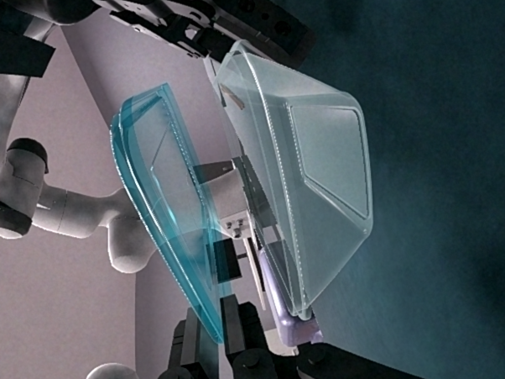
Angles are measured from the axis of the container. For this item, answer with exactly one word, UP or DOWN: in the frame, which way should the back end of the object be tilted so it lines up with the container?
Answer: UP

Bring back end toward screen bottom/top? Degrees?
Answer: Toward screen top, 2°

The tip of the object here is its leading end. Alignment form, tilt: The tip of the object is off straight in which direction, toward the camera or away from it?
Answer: The tip is off straight by 2° toward the camera.

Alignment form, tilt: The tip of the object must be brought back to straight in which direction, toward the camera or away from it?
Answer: The tip must be brought back 2° away from the camera.

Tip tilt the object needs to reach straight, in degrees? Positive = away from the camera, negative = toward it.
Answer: +2°

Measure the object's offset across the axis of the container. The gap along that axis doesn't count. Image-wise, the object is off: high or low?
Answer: Low

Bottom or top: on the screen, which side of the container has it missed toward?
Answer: bottom
